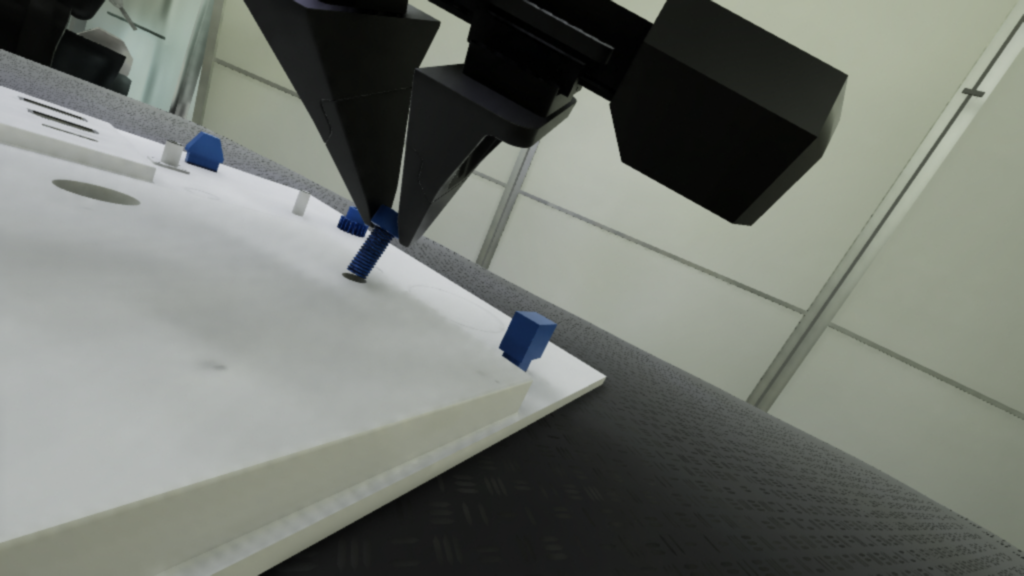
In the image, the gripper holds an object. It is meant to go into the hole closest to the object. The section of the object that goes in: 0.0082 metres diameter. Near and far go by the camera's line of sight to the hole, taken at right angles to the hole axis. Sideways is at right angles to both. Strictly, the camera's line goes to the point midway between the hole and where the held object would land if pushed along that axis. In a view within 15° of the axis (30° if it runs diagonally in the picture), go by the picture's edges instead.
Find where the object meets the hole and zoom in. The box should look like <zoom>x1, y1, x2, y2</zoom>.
<zoom>310, 170, 440, 300</zoom>
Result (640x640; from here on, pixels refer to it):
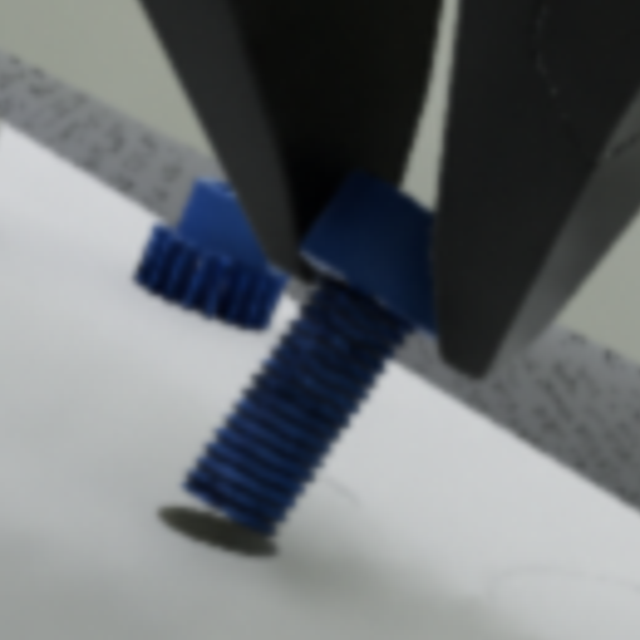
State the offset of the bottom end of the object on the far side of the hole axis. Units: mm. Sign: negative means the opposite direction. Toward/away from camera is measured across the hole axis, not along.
0
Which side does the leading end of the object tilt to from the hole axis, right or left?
left
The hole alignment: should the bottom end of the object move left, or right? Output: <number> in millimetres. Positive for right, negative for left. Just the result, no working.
0
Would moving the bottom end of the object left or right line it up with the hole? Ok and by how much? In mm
0 mm
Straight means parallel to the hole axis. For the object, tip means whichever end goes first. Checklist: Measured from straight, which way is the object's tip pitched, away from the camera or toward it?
The tip is pitched 10° toward the camera.
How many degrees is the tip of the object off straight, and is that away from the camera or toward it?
10°, toward the camera
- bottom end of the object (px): [227, 510]
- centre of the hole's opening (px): [220, 530]
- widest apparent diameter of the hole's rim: 125 px
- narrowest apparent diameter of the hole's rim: 31 px
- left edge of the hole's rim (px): [159, 509]
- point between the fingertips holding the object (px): [395, 306]
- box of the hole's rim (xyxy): [159, 505, 278, 555]
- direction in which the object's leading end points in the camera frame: [-0.52, 0.85, -0.11]
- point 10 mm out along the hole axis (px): [266, 413]
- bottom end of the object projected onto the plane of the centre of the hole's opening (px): [219, 530]
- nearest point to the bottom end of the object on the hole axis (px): [227, 511]
